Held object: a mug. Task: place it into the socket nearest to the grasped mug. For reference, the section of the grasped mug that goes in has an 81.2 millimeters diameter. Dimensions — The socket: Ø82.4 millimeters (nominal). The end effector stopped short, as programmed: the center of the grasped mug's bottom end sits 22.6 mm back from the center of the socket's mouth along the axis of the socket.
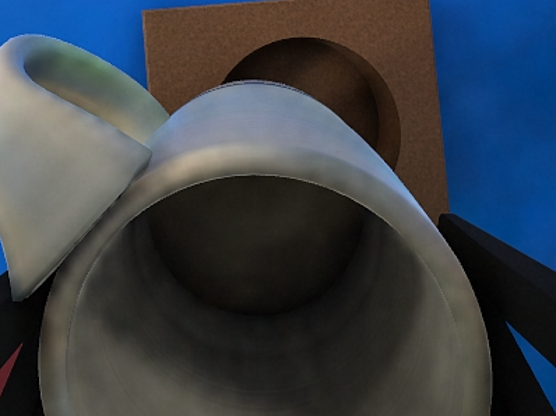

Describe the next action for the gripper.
Swing the mug's rear end 5° right, pivoting on its leading end. Move the mug 24 mm right and 15 mm toward the top of the picture. Then push it straight in.
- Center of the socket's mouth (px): (304, 134)
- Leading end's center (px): (254, 188)
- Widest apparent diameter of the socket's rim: 197 px
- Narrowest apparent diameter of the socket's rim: 193 px
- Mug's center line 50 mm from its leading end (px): (258, 244)
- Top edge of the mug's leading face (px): (253, 79)
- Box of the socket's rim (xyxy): [207, 37, 400, 233]
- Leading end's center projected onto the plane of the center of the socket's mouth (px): (248, 172)
